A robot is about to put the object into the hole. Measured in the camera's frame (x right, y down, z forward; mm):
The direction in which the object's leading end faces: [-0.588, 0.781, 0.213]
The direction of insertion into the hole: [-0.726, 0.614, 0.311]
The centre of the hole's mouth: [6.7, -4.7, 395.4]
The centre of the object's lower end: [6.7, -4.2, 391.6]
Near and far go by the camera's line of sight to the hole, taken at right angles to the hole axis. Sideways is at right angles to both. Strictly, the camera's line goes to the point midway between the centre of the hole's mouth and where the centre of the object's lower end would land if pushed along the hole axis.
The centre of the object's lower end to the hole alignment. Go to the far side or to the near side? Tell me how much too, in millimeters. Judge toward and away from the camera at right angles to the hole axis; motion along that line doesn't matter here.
3.6 mm to the far side
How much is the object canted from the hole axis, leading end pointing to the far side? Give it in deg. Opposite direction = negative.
-5.5
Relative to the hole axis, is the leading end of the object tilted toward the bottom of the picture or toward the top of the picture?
down
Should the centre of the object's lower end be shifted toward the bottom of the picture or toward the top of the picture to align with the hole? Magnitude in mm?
0.4 mm up
